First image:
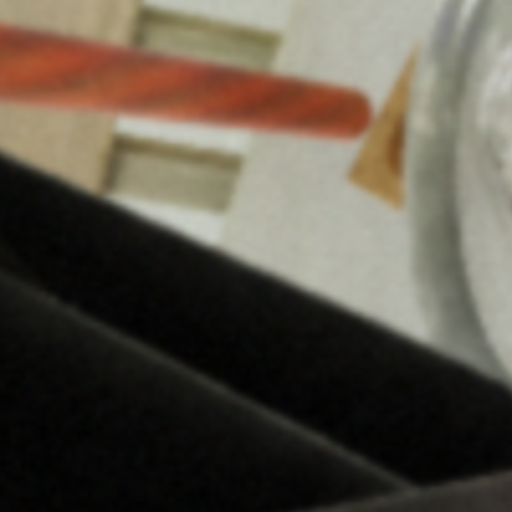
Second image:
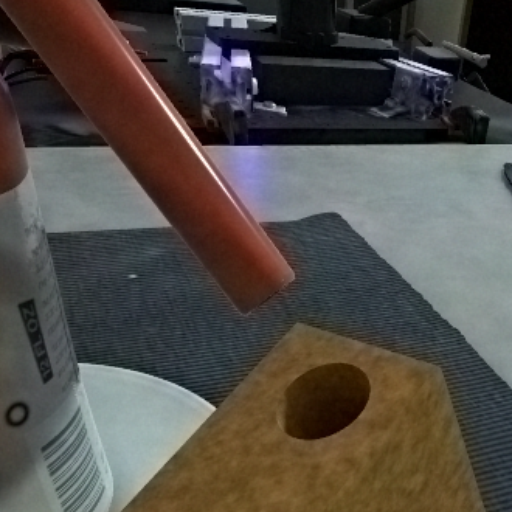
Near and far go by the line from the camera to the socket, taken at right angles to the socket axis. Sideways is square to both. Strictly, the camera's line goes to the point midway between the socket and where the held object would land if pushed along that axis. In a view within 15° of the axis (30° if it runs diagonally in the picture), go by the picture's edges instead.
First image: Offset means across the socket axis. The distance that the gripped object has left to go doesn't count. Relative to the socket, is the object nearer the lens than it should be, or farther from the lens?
Nearer

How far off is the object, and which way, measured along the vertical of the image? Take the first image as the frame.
1.9 mm toward the bottom

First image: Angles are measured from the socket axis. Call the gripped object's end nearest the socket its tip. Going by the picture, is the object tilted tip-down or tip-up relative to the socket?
tip-up

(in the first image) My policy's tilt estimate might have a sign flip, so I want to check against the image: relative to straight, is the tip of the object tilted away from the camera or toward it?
The tip is tilted away from the camera.

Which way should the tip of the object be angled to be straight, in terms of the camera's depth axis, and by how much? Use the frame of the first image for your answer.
Toward the camera, 33°
